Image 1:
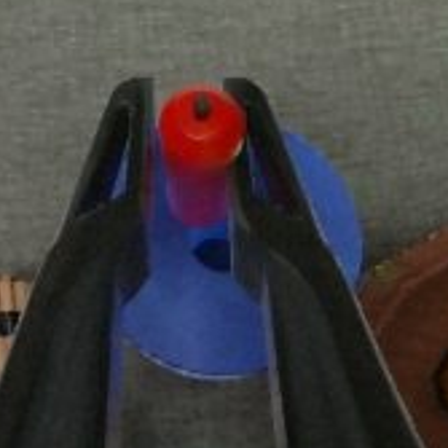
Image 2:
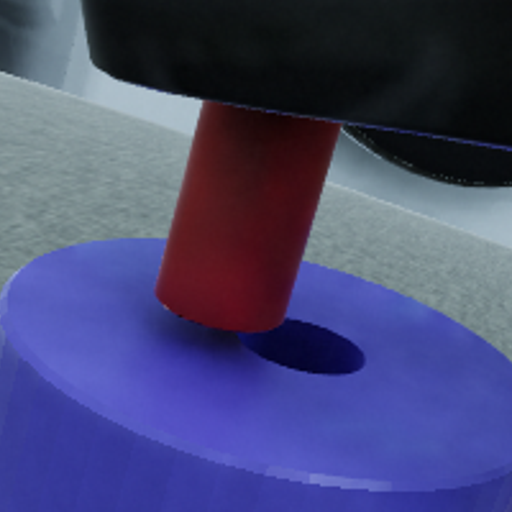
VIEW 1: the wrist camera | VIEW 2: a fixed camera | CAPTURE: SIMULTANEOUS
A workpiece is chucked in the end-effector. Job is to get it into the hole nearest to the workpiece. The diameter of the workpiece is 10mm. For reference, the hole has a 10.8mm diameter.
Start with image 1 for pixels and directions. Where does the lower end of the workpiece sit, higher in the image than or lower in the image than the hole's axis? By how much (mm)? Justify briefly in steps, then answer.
Leading end at x=199, y=198, hole at x=223, y=239
Gap along the axis ≈ 2.4 mm
Pushed straight in, it lands at x=199, y=202
Its miss has a component of 36.2 px toward the top of the picture
Scale that way ≈ 5.9 px/mm
Offset = 36.2 / 5.9 = 6.1 mm
So: 6.1 mm higher
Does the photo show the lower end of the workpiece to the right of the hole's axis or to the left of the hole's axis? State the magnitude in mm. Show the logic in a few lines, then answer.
Leading end at x=199, y=198, hole at x=223, y=239
Gap along the axis ≈ 2.4 mm
Pushed straight in, it lands at x=199, y=202
Its miss has a component of 25.4 px left
Scale that way ≈ 6.26 px/mm
Offset = 25.4 / 6.26 = 4.1 mm
So: 4.1 mm left
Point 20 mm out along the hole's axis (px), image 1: x=231, y=211
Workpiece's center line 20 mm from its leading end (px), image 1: x=200, y=162
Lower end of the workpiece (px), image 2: x=220, y=306
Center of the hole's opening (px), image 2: x=302, y=345
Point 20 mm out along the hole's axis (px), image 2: x=370, y=130
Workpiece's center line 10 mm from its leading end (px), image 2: x=251, y=194
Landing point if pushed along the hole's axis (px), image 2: x=212, y=332
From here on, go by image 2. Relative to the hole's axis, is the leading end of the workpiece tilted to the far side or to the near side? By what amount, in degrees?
1° to the far side
